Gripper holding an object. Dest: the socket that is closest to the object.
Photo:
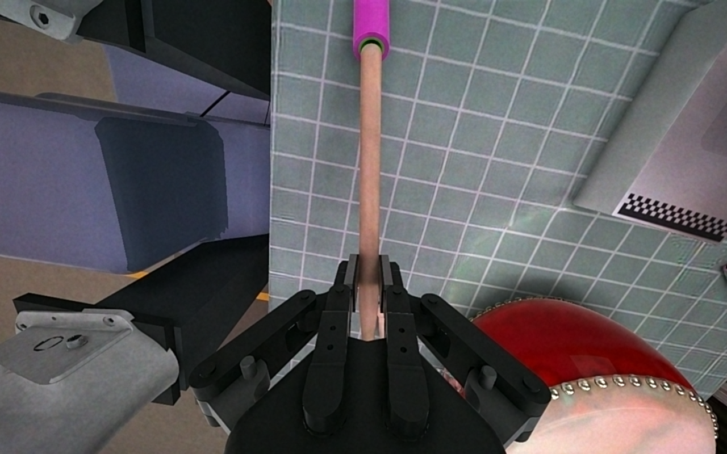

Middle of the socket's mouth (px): [371, 49]
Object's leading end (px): [371, 48]
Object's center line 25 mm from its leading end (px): [370, 83]
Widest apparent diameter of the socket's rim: 21 px
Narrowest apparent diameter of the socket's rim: 19 px
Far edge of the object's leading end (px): [371, 55]
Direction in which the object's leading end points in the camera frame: [0.01, -1.00, -0.03]
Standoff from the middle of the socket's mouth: 7.1 mm
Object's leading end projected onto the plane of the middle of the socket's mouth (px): [371, 40]
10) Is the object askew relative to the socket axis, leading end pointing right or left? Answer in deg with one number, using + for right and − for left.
0
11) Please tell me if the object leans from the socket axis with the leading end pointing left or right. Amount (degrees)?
0°
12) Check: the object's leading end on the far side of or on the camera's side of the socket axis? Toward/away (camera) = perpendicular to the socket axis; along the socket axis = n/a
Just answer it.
Camera's side
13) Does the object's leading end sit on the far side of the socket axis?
No
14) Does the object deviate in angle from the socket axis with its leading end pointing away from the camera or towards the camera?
Towards
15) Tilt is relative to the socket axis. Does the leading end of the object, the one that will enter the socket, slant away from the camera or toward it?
toward
